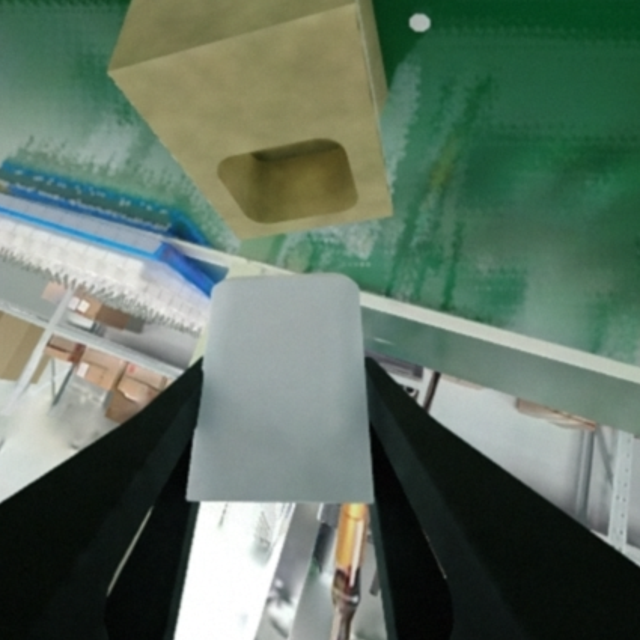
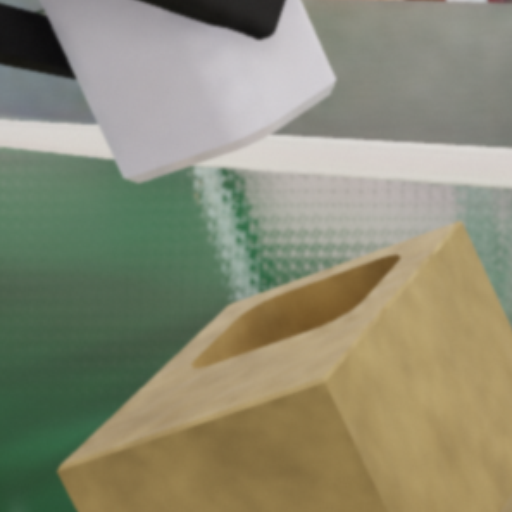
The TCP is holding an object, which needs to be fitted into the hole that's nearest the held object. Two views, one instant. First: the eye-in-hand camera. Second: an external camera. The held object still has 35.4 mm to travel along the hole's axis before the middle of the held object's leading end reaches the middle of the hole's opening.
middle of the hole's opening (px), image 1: [290, 186]
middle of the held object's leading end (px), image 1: [289, 299]
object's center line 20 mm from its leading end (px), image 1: [288, 373]
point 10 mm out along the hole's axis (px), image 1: [290, 213]
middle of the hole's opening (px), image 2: [296, 310]
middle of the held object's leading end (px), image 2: [234, 137]
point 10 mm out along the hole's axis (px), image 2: [274, 265]
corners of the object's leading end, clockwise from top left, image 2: [116, 192], [211, 131], [350, 82], [260, 143]
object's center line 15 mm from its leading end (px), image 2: [201, 66]
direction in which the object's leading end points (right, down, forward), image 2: [0.40, 0.90, 0.19]
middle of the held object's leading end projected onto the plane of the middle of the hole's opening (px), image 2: [312, 299]
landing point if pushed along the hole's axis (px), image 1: [289, 196]
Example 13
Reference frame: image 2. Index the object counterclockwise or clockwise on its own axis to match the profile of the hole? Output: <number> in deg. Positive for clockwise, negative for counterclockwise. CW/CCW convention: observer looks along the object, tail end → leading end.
-9.5
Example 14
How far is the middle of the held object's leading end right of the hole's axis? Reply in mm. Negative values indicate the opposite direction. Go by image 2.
4
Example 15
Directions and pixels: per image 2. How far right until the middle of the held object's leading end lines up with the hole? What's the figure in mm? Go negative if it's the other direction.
-4
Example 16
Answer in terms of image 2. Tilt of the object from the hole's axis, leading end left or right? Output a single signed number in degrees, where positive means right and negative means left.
-1.3
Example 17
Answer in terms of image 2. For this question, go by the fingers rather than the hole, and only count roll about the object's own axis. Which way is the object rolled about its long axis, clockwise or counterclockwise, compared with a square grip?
counterclockwise
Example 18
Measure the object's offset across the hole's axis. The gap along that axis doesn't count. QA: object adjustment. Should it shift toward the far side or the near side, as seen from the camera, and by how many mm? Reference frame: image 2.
Near side, 3 mm
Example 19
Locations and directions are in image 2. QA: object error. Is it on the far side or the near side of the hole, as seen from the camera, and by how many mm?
Far side, 3 mm
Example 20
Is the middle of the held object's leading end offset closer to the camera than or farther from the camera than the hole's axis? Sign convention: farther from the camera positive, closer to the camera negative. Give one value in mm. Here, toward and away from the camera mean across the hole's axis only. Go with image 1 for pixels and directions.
5
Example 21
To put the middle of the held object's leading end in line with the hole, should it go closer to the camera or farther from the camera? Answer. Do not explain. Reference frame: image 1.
closer
